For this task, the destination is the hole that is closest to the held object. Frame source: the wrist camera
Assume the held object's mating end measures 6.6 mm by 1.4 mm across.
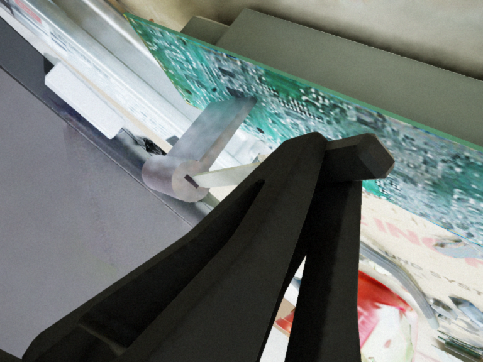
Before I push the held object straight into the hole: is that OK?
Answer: No. Tilt the held object's rear end 7.0° toward the bottom of the picture and 3.7° further from the camera, pivoting on its leading end. Twist it 7.2° anticlockwise, as seen from its rear end. Then slide it straight in.

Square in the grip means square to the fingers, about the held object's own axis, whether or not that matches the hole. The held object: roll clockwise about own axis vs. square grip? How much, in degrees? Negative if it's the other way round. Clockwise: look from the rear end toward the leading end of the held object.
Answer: 10.8

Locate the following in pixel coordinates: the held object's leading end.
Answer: [195, 181]

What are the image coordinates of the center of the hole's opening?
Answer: [191, 181]

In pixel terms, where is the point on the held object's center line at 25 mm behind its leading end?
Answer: [217, 178]

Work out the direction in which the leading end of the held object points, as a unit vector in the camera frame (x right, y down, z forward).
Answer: [-0.40, 0.05, 0.91]

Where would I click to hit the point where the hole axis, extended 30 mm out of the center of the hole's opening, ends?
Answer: [220, 188]

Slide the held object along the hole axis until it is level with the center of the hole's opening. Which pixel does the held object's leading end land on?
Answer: [193, 181]

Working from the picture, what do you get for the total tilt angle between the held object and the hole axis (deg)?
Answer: 7.9

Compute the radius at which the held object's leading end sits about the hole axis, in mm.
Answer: 0
